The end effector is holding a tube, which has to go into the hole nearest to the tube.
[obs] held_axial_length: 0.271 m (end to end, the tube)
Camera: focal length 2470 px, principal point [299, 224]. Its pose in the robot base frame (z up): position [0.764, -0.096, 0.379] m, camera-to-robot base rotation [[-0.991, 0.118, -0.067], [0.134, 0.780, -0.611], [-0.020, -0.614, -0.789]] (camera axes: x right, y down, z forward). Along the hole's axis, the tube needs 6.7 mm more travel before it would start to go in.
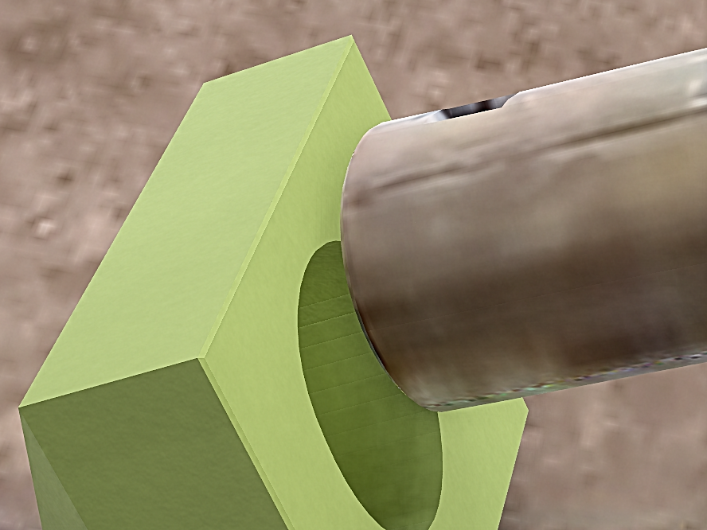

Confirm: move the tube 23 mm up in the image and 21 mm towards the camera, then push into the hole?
Not yet. That move goes the wrong way. Tilt the tube's rear end 4 degrees up in the image and 4 degrees away from the camera, pivoting on its leading end. Move the tube 23 mm down in the image and 21 mm towards the camera. Then push it straight in.
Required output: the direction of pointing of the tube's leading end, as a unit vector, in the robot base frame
[0.85, -0.25, -0.46]
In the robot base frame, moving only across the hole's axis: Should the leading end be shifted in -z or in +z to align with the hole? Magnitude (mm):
2 mm +z
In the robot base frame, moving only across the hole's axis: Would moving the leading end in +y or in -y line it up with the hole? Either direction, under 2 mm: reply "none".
+y
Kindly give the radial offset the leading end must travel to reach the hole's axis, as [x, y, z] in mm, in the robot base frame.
[6.0, 30.0, 1.7]
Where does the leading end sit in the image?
[407, 270]
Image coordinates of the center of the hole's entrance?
[373, 391]
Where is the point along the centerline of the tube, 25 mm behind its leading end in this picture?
[513, 249]
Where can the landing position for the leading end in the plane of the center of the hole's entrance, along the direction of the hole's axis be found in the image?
[379, 278]
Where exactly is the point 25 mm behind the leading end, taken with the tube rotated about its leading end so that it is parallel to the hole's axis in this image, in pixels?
[514, 240]
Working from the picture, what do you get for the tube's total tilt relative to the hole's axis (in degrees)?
6
